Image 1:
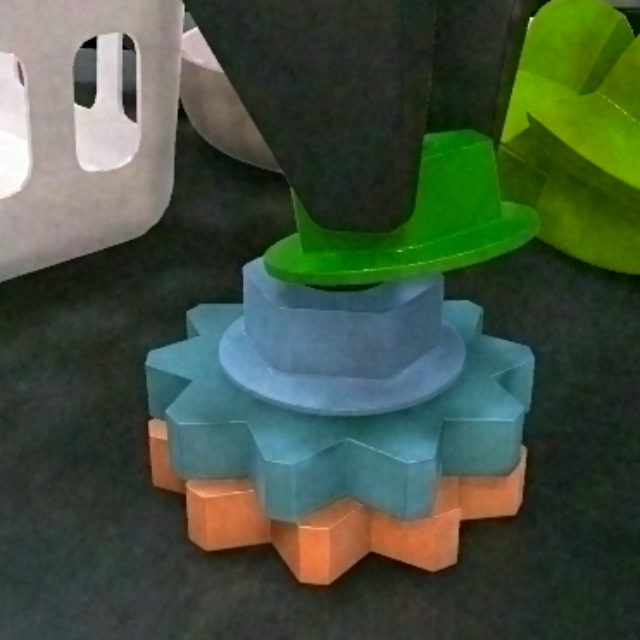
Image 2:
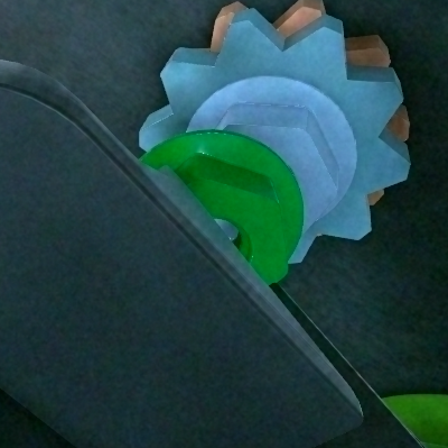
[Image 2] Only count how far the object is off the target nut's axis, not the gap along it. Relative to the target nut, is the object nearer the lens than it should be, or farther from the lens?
Farther
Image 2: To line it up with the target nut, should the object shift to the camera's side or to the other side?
the camera's side
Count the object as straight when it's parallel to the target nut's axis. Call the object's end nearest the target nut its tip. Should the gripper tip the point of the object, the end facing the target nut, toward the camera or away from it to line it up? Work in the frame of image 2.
Toward the camera
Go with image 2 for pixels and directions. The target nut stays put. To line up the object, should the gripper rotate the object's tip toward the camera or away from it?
Rotate the tip 7° toward the camera.
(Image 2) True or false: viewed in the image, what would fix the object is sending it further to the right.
True
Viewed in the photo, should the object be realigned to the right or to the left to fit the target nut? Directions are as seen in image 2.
Right
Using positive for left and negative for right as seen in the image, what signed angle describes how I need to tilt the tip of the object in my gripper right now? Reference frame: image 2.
-12°
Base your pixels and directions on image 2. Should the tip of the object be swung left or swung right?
It should be swung right.
